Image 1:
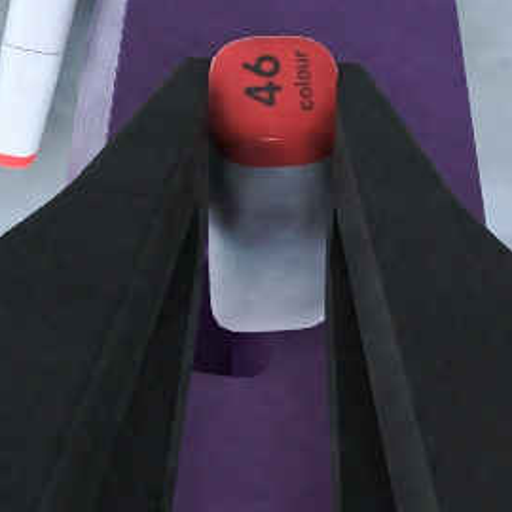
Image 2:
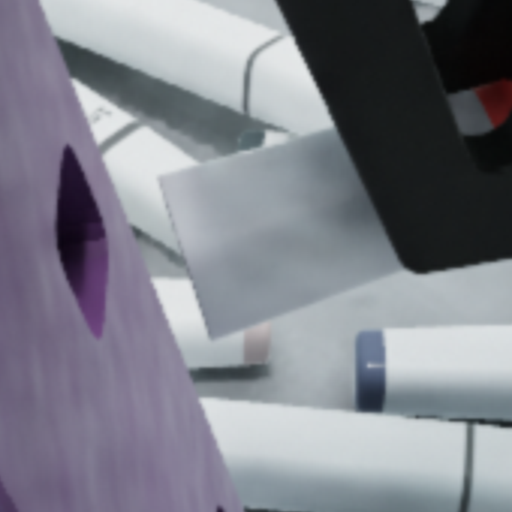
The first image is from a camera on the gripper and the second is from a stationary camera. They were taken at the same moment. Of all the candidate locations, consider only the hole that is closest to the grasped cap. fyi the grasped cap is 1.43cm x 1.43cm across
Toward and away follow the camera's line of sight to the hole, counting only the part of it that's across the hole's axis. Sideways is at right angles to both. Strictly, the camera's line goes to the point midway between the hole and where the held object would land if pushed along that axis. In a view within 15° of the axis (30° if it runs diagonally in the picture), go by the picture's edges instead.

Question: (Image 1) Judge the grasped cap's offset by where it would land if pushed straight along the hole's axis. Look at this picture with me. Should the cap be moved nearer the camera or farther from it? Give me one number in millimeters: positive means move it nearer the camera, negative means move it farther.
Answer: +2.1 mm
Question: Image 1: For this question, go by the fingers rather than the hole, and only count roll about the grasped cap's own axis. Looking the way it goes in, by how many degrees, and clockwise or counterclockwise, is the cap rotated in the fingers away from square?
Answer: It's rotated 6° counterclockwise away from square.
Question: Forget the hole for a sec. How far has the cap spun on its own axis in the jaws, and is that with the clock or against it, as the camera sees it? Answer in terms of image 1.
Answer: 6 degrees against the clock
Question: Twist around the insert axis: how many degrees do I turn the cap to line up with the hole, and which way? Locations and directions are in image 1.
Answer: 5°, clockwise
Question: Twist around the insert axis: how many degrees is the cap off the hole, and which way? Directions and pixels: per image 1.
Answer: 5°, counterclockwise
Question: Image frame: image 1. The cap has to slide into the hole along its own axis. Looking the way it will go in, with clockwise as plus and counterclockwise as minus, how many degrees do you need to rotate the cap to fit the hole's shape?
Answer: +5°
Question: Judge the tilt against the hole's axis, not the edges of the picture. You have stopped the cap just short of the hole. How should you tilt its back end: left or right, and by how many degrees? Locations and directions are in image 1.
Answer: Right, 14°
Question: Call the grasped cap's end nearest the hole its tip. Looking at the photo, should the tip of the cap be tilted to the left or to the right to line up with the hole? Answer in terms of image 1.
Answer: To the left.
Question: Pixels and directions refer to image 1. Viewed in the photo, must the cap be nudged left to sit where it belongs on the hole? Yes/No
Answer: Yes
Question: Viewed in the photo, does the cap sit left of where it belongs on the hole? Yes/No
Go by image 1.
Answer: No
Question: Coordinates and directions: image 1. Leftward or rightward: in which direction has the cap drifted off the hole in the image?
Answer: Rightward
